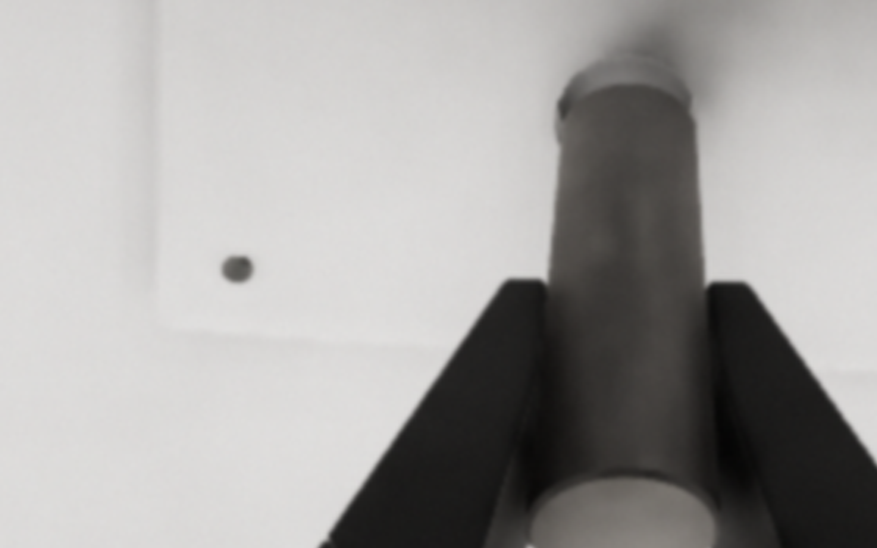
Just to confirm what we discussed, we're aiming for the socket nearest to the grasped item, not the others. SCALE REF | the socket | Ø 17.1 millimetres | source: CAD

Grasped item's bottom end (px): [629, 134]
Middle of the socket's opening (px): [626, 122]
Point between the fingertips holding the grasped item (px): [609, 318]
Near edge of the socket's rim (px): [622, 55]
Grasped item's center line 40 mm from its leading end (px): [624, 433]
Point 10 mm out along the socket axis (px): [628, 158]
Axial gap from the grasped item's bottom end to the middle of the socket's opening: 3.3 mm
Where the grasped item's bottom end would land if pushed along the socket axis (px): [628, 122]
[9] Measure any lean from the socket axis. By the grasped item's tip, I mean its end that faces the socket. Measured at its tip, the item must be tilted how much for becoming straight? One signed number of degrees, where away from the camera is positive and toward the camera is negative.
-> +17°
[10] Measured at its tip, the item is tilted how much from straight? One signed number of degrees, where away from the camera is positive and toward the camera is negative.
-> -17°
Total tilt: 17°
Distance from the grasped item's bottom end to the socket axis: 0.2 mm
